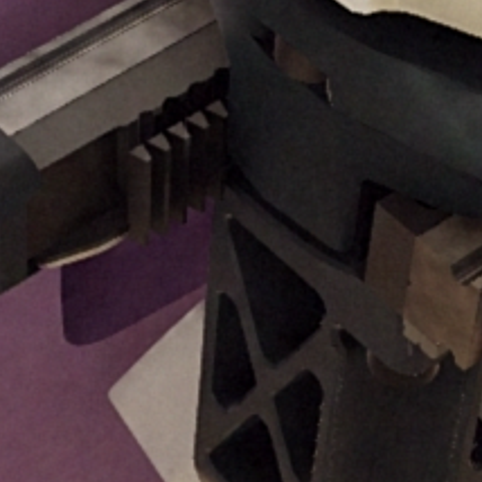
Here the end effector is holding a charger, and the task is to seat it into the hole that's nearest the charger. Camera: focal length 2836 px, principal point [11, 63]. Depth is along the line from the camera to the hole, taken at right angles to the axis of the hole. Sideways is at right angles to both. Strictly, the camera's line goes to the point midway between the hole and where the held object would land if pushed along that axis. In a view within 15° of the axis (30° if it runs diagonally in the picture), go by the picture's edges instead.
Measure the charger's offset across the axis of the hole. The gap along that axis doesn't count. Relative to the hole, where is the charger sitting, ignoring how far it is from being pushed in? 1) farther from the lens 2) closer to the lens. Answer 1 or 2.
1
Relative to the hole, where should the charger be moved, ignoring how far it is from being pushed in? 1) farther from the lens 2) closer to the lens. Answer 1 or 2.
2
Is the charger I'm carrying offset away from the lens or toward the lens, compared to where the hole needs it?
It's offset away from the lens.
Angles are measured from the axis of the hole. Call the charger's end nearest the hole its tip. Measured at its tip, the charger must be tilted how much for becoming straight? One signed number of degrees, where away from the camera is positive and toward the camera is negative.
+17.4°
